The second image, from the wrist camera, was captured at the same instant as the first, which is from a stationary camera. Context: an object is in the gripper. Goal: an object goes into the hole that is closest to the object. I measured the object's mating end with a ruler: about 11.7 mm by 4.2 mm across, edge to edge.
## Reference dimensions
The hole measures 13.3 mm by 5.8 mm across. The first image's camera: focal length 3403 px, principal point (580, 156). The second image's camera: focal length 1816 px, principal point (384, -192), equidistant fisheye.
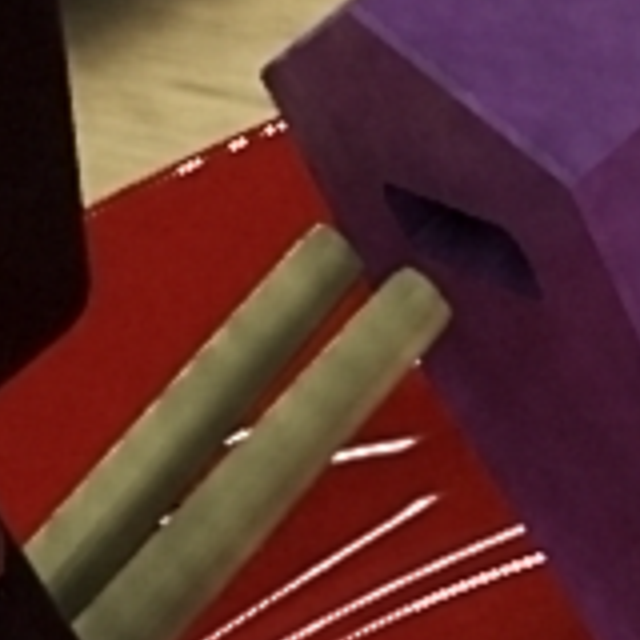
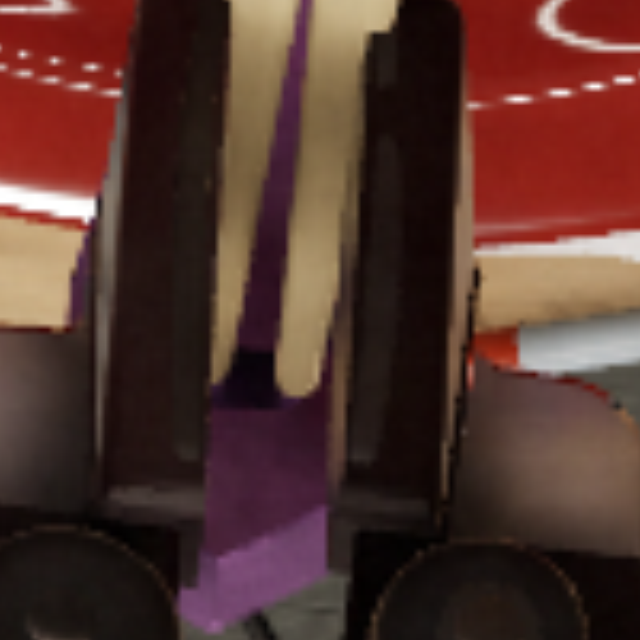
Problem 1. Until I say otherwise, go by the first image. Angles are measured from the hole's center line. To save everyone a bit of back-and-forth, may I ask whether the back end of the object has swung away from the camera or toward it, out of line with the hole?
Away

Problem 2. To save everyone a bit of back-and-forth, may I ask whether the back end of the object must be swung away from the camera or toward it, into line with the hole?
Toward

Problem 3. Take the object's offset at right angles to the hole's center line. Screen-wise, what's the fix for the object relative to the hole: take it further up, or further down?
Take it further down on the screen.

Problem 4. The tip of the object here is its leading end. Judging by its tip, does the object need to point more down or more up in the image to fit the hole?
down

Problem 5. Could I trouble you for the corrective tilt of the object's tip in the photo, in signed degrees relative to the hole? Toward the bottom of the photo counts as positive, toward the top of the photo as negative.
+8°

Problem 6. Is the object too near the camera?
No
